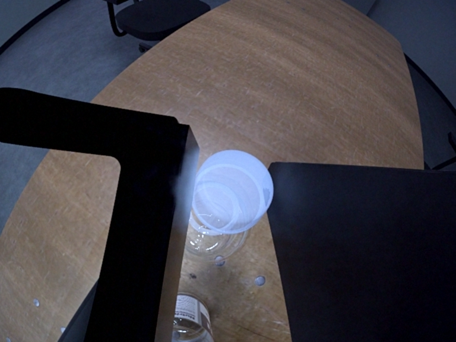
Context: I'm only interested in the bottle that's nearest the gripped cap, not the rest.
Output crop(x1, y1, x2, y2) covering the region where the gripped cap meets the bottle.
crop(130, 120, 280, 270)
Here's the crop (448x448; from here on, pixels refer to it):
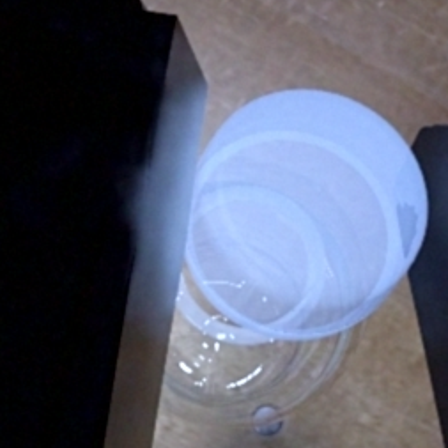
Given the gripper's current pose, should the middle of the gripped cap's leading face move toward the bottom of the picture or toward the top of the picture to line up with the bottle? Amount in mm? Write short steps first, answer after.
Leading end at (293,229), bottle at (246,262)
Gap along the axis ≈ 35.0 mm
Pushed straight on, it lands at (263,275)
Its miss has a component of 12.6 px toward the bottom of the picture
Scale that way ≈ 5.47 px/mm
Offset = 12.6 / 5.47 = 2.3 mm
=> Up, 2.3 mm
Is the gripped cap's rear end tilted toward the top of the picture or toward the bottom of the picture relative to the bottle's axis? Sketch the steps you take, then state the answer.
Leading end at (293,229)
10 mm back along its center line: (311,201)
If it were straight, that would be at (306,208)
The difference has a component of 7.8 px toward the top of the picture
At about 8.72 px/mm, that's 7.8 / 8.72 = 0.9 mm
Its rear end leans asin(0.9 / 10) = 5° that way, so its leading end points toward the bottom of the picture
=> Up
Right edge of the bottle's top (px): (328,264)
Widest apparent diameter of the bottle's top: 165 px
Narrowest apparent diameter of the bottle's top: 159 px
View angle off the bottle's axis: 12°
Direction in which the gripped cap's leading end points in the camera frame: [-0.21, 0.43, 0.88]
